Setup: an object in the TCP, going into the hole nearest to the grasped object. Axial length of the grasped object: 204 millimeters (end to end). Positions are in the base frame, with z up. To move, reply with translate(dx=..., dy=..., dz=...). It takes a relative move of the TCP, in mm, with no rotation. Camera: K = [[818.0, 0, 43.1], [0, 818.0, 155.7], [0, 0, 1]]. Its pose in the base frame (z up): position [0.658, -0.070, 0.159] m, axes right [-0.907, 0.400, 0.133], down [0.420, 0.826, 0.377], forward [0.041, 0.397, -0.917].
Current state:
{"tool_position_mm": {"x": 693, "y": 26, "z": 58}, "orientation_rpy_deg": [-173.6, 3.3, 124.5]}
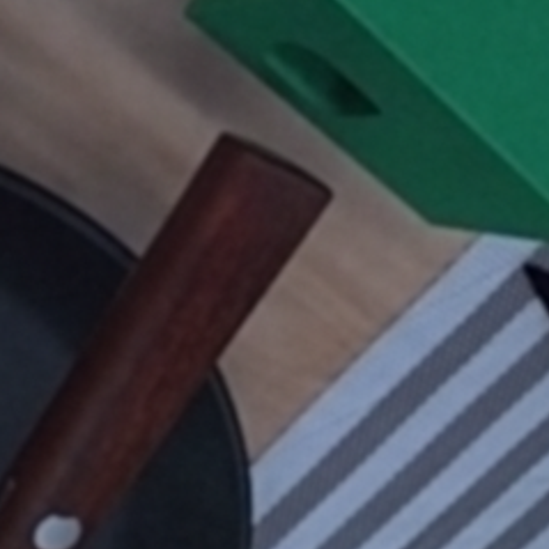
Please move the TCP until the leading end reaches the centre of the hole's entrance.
translate(dx=-10, dy=-5, dz=-5)
